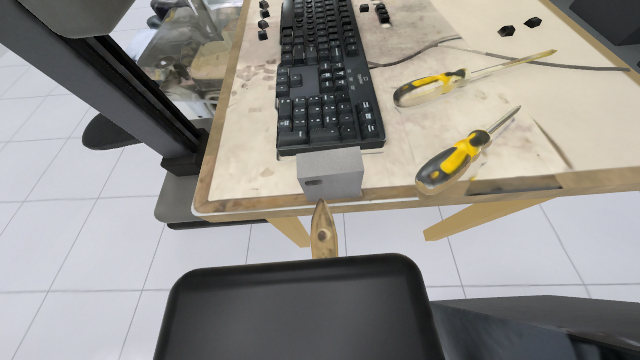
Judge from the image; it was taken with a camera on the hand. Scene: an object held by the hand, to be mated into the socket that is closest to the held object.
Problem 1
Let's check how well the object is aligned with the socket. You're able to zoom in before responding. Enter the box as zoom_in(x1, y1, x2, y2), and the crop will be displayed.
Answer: zoom_in(280, 150, 390, 260)
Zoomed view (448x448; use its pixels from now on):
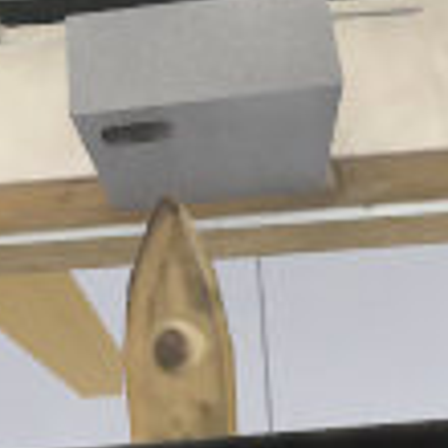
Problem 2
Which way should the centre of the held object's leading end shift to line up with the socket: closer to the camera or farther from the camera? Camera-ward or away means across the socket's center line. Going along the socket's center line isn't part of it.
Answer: closer
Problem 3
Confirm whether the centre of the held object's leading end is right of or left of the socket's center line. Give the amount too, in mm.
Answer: right, 5 mm
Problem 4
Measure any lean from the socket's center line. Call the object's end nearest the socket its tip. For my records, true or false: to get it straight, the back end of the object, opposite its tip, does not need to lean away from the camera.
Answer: True
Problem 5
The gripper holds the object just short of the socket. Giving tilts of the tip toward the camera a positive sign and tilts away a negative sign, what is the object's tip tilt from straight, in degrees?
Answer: +4°
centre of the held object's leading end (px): (167, 196)
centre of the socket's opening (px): (138, 133)
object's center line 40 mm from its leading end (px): (181, 385)
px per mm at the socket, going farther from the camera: 2.0
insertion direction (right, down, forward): [-0.08, -0.89, 0.45]
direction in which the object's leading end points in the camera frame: [-0.07, -0.92, 0.38]
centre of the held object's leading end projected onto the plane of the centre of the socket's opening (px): (163, 148)
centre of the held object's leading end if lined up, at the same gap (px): (142, 183)
